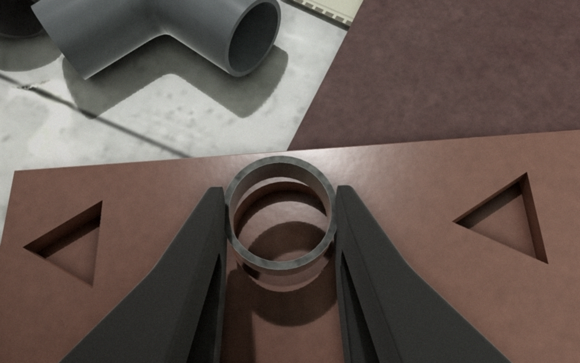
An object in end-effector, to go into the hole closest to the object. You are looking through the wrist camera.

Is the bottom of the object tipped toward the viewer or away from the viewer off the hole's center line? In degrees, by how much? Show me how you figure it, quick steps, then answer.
If it were straight, the object would be seen about 19° from end-on
It's seen about 14° from end-on
Its tail end leans 19 - 14 = 5° toward the viewer, so its bottom points away from the viewer
Answer: away, 5 degrees
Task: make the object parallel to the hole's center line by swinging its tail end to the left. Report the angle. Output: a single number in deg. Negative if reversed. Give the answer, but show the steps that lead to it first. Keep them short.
Bottom at (280, 221)
10 mm back along its center line: (280, 211)
If it were straight, that would be at (275, 208)
The difference has a component of 3.2 px to the right
At about 4.27 px/mm, that's 3.2 / 4.27 = 0.7 mm
Its tail end leans asin(0.7 / 10) = 4° that way, so its bottom points to the left
Answer: +4
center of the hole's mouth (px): (283, 231)
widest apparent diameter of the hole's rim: 108 px
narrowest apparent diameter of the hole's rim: 103 px
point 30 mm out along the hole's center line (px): (268, 192)
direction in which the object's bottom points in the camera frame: [-0.01, 0.31, 0.95]
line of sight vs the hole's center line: 17 degrees
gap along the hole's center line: 8.5 mm
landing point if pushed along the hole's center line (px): (283, 231)
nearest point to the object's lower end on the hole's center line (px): (279, 222)
